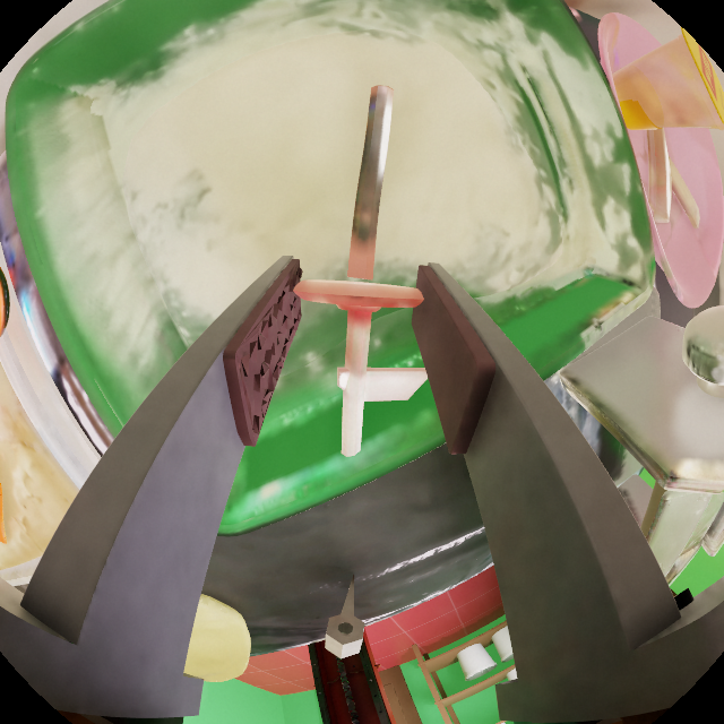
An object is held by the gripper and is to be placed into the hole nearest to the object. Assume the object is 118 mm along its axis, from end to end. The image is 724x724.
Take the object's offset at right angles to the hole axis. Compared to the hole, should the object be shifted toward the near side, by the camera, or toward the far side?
Toward the near side, 5 mm.
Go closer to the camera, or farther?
Closer.
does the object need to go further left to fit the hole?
no
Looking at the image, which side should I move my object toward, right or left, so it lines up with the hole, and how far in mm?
Right, 6 mm
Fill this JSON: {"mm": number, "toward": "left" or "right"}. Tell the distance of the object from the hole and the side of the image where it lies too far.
{"mm": 6, "toward": "left"}
